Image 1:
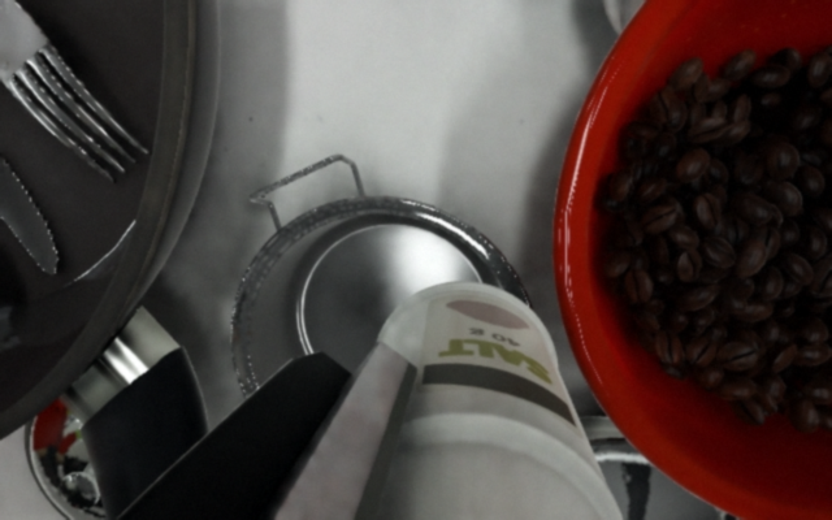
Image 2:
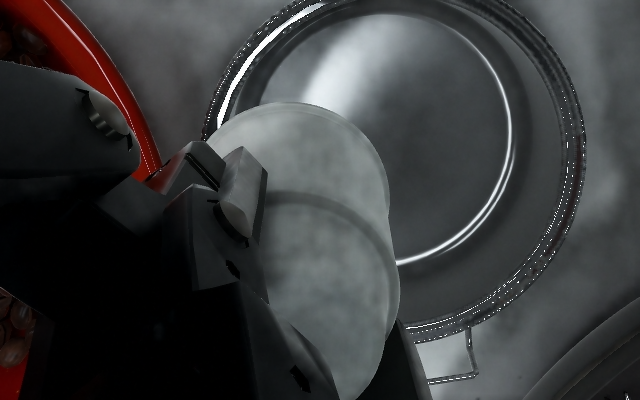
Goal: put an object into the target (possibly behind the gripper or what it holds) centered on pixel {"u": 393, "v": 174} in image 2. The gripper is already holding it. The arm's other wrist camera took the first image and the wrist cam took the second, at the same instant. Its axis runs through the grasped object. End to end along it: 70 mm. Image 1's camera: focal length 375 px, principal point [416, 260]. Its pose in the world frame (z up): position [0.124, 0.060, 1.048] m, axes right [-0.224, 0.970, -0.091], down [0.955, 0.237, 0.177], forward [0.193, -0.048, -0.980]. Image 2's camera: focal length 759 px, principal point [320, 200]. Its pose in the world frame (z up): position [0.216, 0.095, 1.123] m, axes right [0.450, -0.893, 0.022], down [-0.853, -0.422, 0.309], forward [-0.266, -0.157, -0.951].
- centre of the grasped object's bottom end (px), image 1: [462, 368]
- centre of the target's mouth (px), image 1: [379, 354]
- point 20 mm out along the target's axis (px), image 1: [364, 386]
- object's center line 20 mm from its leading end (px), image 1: [464, 412]
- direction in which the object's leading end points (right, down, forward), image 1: [0.11, -0.17, 0.98]
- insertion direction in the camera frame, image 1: [0.09, -0.18, 0.98]
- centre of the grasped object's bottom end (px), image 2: [288, 200]
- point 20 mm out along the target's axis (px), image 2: [403, 198]
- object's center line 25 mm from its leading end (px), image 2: [288, 240]
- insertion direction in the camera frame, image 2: [-0.02, -0.31, 0.95]
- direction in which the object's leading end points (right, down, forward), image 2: [-0.04, -0.32, 0.95]
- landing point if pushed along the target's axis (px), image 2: [290, 175]
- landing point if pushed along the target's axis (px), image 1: [460, 337]

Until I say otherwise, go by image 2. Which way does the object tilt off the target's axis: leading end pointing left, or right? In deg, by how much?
1 degree left

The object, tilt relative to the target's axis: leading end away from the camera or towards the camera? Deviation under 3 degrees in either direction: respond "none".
none
